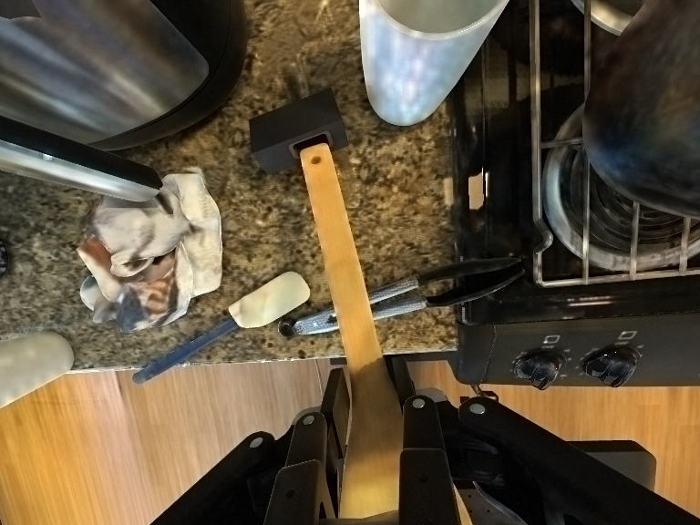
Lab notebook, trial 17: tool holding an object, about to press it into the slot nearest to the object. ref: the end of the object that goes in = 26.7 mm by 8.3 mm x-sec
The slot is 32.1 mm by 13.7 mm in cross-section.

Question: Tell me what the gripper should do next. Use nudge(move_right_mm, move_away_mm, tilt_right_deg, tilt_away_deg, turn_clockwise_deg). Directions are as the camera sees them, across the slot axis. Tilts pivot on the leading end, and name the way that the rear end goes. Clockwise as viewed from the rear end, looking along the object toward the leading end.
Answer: nudge(-1.7, -0.3, 0, -1, -2)
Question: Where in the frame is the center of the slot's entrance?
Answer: [311, 145]
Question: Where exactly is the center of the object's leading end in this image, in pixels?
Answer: [313, 148]
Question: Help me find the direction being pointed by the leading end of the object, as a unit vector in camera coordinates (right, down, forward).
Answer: [-0.23, -0.88, 0.41]
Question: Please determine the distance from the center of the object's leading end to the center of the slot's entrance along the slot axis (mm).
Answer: 4
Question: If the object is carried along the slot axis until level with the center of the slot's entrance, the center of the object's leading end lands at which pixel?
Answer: [313, 145]
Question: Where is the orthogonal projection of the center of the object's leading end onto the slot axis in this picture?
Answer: [312, 148]
